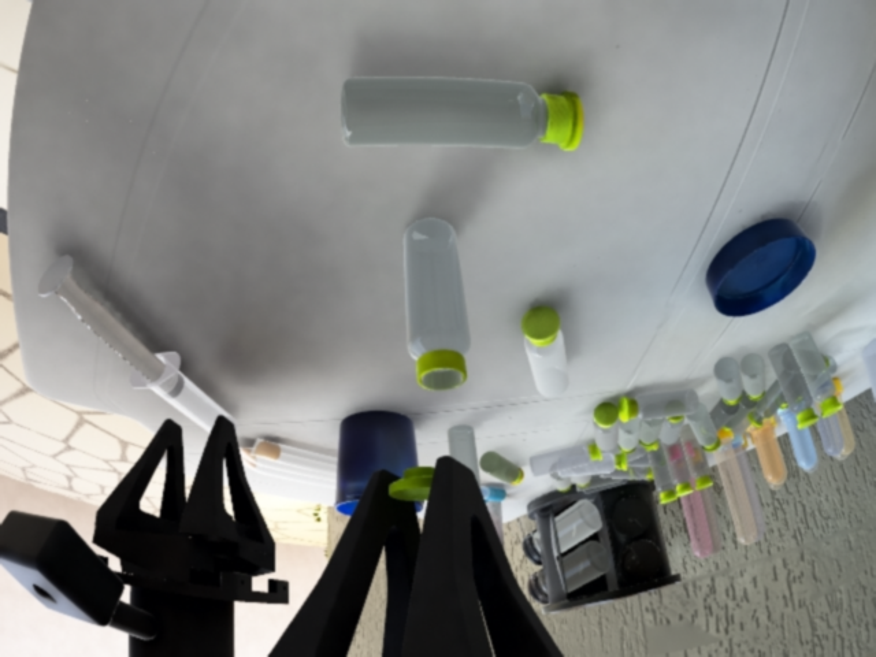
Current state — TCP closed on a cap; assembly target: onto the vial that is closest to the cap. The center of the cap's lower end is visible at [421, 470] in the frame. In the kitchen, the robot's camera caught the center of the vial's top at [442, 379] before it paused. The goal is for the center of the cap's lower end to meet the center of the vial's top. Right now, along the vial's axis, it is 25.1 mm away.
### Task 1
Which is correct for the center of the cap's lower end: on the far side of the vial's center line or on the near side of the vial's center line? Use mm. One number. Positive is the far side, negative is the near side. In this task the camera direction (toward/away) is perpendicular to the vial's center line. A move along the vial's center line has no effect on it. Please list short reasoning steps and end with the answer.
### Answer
Leading end at [421, 470], vial at [442, 379]
Gap along the axis ≈ 25.1 mm
Pushed straight on, it lands at [416, 387]
Its miss has a component of 5.7 px to the far side
Scale that way ≈ 1.63 px/mm
Offset = 5.7 / 1.63 = 3.5 mm
=> 3.5

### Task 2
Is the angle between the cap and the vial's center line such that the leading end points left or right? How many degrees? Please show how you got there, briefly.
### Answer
Leading end at [421, 470]
10 mm back along its center line: [423, 507]
If it were straight, that would be at [424, 507]
The difference has a component of 0.4 px left
At about 3.89 px/mm, that's 0.4 / 3.89 = 0.1 mm
Its rear end leans asin(0.1 / 10) = 1° that way, so its leading end points right
=> 1° right
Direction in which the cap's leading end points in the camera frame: [-0.07, -0.84, 0.54]
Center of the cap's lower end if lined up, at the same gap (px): [450, 464]
